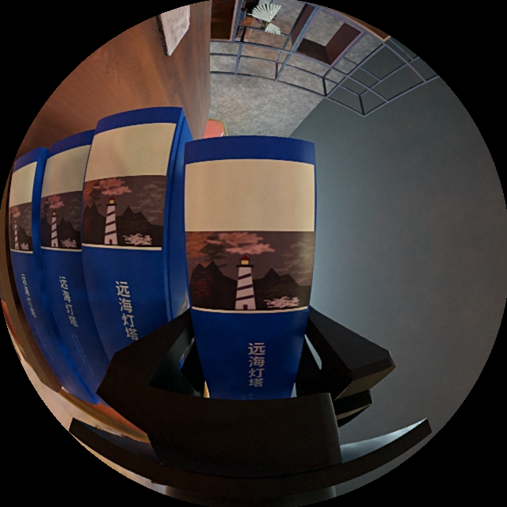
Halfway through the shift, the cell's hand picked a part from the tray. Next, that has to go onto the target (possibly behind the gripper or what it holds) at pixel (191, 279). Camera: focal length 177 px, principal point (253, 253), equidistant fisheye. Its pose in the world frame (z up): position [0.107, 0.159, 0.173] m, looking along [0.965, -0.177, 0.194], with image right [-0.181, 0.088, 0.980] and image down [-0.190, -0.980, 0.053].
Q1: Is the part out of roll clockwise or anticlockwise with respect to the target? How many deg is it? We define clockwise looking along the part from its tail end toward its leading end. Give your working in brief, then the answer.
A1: Across its leading end, its midline runs from (218, 180) to (229, 381)
Matched to the target, that would run from (218, 181) to (229, 381)
So it's rolled about 1° anticlockwise
Answer: anticlockwise, 1°
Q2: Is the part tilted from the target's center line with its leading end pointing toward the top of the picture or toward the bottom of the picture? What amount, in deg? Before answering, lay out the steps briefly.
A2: Leading end at (222, 306)
30 mm back along its center line: (255, 307)
If it were straight, that would be at (255, 307)
The difference has a component of 0.4 px toward the top of the picture
At about 1.1 px/mm, that's 0.4 / 1.1 = 0.4 mm
Its tail end leans asin(0.4 / 30) = 1° that way, so its leading end points toward the bottom of the picture
Answer: down, 1°
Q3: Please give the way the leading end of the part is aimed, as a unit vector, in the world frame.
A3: [0.16, -0.09, -0.98]
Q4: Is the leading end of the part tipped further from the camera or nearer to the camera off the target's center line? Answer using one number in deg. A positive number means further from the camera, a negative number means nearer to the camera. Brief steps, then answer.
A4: If it were straight, the part would be seen about 92° from end-on
It's seen about 81° from end-on
Its tail end leans 92 - 81 = 11° nearer to the camera, so its leading end points further from the camera
Answer: 11
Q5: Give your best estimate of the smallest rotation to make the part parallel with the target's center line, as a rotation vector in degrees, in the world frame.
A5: [5, 9, 0]
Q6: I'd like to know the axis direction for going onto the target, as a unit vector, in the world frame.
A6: [0.00, 0.00, -1.00]
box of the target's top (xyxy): [182, 106, 206, 423]
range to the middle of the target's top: 16.0 cm
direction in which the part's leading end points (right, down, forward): [-1.00, 0.00, -0.02]
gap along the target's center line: 28.3 mm
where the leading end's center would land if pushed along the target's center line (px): (190, 305)
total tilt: 11°
